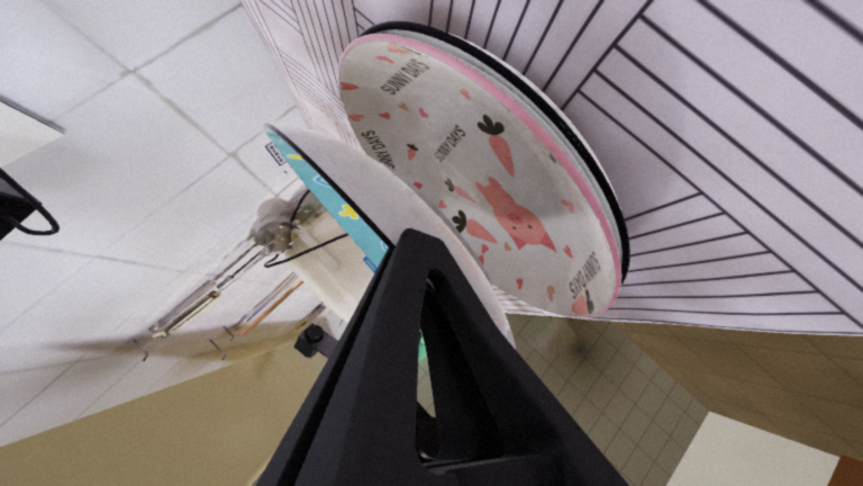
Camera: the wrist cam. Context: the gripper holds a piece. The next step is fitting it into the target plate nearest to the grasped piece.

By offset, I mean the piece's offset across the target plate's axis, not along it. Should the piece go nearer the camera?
Yes

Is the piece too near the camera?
No

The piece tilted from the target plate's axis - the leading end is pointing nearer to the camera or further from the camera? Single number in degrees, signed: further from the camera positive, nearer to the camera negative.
0.5

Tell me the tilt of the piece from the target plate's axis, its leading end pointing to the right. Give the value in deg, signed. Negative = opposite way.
3.6

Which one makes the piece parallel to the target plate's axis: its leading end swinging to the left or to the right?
left

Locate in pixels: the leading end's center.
[425, 236]

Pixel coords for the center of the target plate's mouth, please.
[453, 206]

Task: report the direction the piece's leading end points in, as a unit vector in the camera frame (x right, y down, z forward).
[0.72, -0.66, 0.22]

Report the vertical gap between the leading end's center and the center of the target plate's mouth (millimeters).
24.1

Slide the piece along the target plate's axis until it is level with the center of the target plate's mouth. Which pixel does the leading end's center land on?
[450, 210]
